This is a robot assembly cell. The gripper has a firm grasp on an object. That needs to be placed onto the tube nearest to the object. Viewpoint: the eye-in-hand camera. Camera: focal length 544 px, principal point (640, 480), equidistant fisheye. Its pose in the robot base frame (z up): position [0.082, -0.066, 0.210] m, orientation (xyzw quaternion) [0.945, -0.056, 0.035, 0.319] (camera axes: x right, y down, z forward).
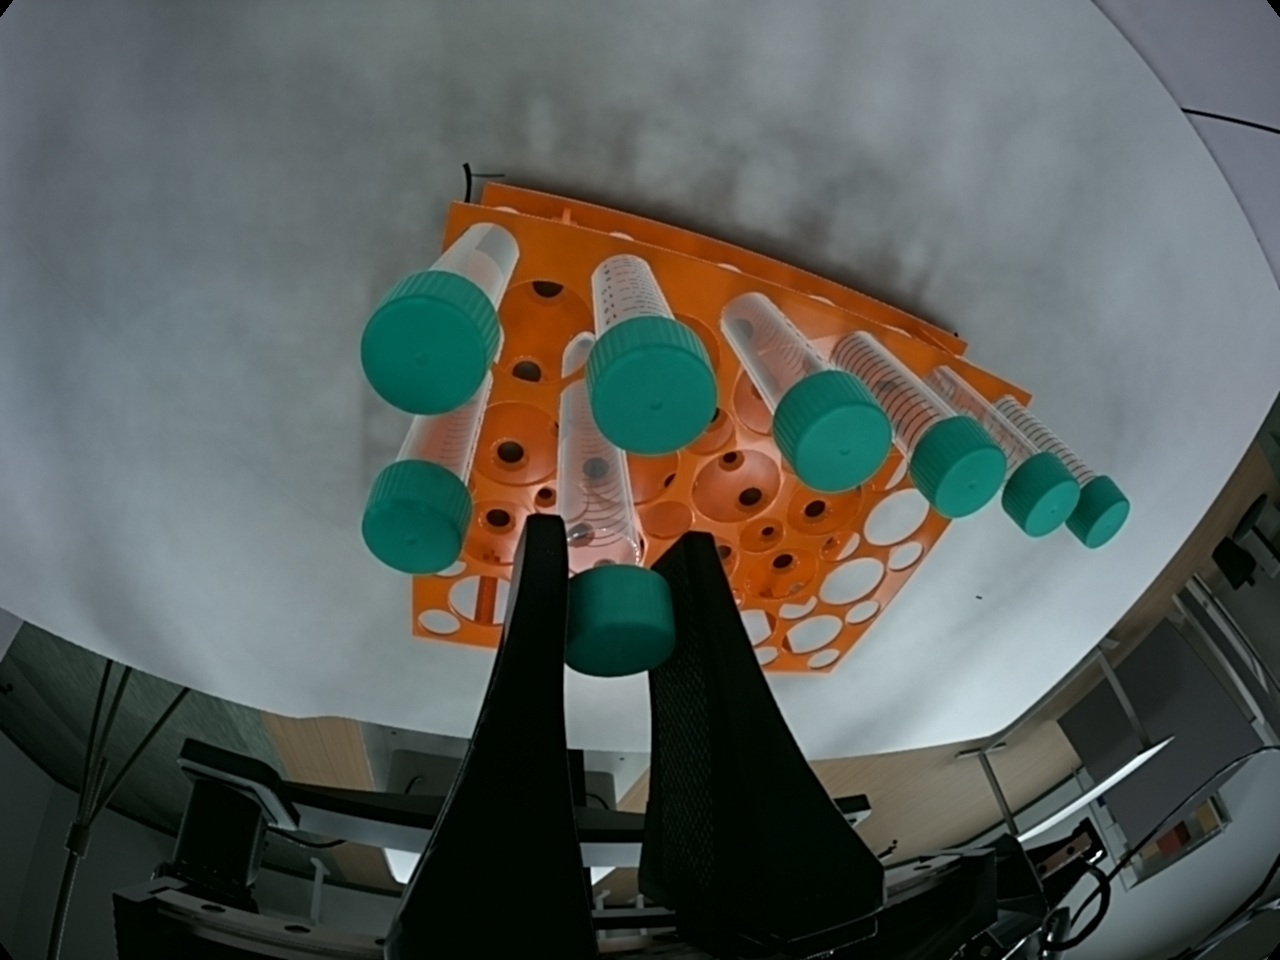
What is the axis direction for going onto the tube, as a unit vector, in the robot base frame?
[0.00, 0.00, -1.00]
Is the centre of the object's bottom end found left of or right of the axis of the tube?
Right
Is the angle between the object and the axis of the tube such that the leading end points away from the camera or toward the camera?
Toward
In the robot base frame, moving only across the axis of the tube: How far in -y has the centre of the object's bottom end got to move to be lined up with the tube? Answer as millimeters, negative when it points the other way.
-1.6
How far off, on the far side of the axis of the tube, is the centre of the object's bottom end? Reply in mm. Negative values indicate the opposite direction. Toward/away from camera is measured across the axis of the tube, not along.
1.5
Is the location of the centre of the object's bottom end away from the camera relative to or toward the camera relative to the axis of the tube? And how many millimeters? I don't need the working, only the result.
1.5 mm away
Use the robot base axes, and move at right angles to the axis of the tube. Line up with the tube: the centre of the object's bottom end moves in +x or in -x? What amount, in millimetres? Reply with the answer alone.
1.9 mm -x
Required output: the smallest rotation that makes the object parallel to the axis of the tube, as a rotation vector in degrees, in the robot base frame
[-6, -1, 0]
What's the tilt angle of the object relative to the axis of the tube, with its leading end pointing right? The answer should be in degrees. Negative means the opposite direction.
-2
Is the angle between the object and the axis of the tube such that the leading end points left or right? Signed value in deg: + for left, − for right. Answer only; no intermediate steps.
2
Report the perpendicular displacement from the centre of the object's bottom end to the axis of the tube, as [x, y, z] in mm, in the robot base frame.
[-1.9, 1.6, 0.0]
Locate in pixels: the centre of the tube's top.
(598, 559)
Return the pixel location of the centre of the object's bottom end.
(611, 599)
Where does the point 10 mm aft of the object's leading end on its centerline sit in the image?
(617, 646)
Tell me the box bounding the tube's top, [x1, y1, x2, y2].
[555, 527, 640, 587]
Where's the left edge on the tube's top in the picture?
(555, 562)
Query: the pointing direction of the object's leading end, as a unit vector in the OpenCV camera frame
[-0.13, -0.67, 0.73]
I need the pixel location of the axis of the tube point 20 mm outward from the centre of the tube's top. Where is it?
(604, 643)
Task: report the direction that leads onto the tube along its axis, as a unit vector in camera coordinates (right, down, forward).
[-0.10, -0.60, 0.79]
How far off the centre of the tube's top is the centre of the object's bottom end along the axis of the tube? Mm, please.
9.1 mm
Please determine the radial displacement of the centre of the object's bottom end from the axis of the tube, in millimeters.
2.5
